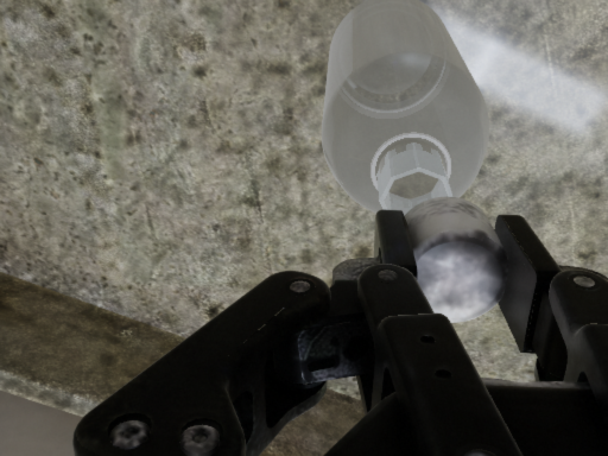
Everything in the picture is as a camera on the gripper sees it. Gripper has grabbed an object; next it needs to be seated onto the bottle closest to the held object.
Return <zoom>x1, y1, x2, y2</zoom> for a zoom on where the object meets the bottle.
<zoom>340, 120, 550, 330</zoom>
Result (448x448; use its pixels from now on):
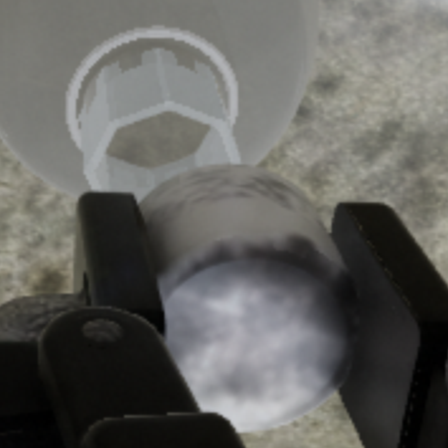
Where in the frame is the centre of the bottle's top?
(164, 172)
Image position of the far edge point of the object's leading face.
(238, 347)
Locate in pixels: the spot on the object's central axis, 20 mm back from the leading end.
(245, 334)
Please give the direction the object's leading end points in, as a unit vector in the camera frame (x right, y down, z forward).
[0.06, -0.43, 0.90]
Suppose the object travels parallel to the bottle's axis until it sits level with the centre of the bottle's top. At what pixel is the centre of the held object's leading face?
(205, 194)
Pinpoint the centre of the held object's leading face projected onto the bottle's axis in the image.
(175, 236)
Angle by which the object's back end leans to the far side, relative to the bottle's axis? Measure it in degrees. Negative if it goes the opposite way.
-5
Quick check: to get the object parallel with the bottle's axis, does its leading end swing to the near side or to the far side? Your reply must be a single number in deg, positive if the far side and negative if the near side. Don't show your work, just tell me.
-5
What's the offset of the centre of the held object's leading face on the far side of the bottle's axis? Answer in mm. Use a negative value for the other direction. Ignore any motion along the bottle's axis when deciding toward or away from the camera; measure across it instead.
5.1
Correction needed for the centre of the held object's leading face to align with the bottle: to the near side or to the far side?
Near side
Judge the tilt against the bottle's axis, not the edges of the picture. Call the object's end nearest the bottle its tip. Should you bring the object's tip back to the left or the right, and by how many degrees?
The right, 2°
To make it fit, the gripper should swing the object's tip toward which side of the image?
Right
